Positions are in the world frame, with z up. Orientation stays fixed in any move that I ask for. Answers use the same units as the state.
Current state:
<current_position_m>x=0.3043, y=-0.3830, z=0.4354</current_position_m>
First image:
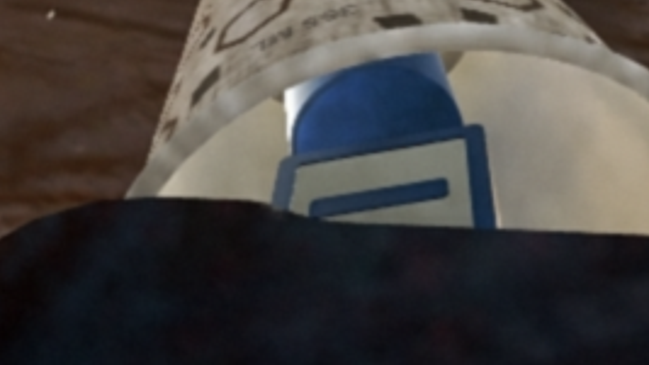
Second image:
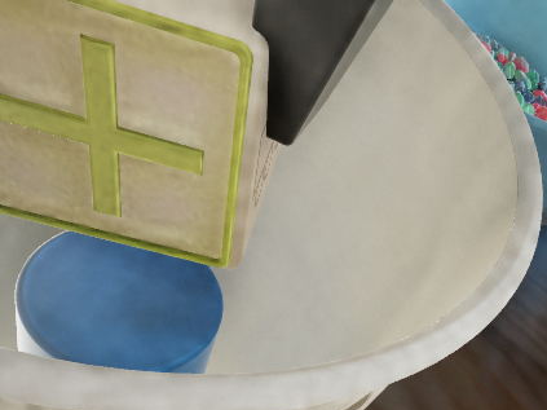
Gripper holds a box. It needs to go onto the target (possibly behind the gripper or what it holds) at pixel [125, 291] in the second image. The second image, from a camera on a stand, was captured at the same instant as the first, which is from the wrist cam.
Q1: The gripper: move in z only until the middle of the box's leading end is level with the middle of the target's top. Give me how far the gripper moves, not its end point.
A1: x=0.0000, y=0.0000, z=-0.0249
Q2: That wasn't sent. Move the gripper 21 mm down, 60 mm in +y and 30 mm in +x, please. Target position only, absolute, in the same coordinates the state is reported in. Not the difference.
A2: x=0.3343, y=-0.3230, z=0.4144
